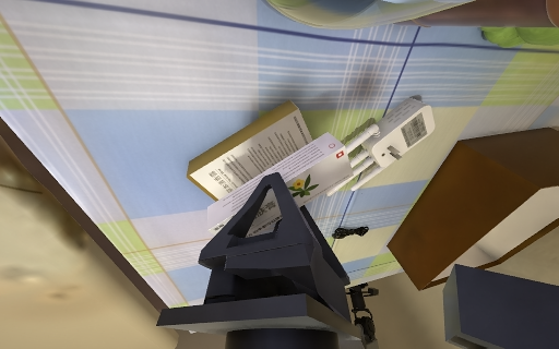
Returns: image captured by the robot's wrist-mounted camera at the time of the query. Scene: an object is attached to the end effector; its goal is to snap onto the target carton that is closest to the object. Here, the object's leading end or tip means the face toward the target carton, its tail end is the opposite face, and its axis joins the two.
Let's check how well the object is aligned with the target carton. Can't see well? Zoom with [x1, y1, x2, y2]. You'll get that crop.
[90, 10, 380, 300]
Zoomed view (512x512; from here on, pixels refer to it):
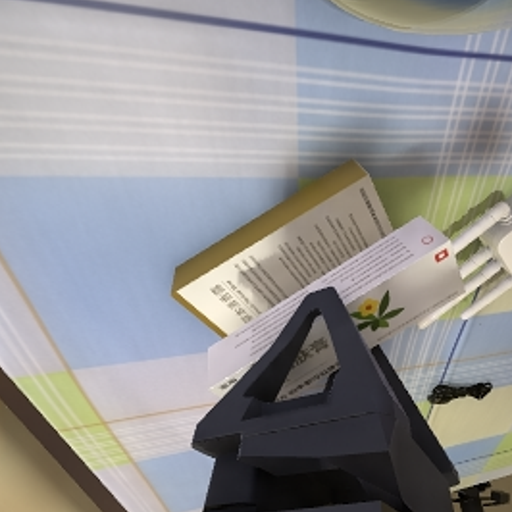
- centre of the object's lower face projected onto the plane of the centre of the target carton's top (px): (308, 255)
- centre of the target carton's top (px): (291, 270)
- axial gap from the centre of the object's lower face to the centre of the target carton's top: 49.8 mm
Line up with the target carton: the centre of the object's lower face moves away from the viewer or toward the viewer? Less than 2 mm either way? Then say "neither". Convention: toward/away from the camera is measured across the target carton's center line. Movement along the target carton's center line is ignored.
away
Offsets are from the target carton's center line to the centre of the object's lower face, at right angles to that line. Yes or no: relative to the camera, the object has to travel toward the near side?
No
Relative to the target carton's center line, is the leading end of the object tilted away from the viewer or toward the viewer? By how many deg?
1 deg away
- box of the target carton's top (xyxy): [168, 173, 401, 346]
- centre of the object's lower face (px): (327, 304)
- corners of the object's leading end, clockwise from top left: (207, 348), (419, 214), (437, 264), (249, 380)
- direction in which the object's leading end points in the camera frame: [-0.30, -0.57, 0.77]
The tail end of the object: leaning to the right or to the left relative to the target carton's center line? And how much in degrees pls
3 deg right
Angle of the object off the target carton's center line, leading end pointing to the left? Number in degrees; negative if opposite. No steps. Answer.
3
